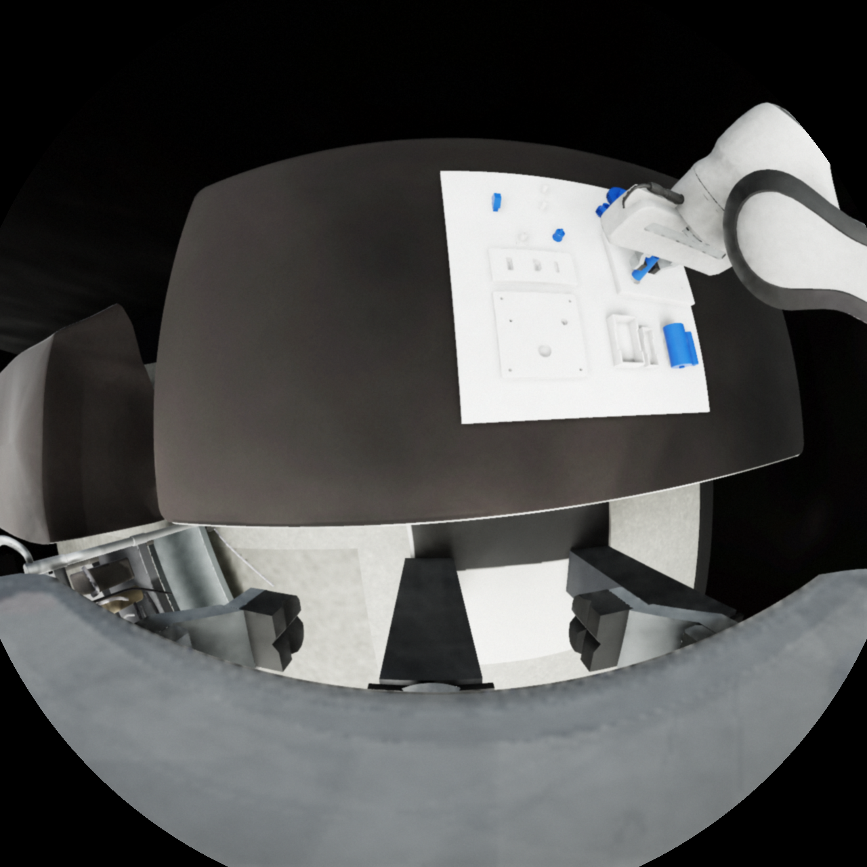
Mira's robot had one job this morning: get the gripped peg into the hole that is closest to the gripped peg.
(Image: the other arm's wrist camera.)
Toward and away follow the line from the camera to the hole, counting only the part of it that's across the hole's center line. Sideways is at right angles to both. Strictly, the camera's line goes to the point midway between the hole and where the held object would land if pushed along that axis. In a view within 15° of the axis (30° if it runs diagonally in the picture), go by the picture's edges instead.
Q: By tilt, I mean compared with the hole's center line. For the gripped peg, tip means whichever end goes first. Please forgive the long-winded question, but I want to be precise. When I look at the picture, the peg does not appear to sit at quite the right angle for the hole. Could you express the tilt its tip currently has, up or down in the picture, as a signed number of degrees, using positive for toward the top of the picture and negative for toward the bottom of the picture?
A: -7°
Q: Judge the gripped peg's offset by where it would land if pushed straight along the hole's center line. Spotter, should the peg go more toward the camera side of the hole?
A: No
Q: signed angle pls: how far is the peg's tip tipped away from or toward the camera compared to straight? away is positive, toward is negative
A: -11°
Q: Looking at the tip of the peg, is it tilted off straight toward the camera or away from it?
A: Toward
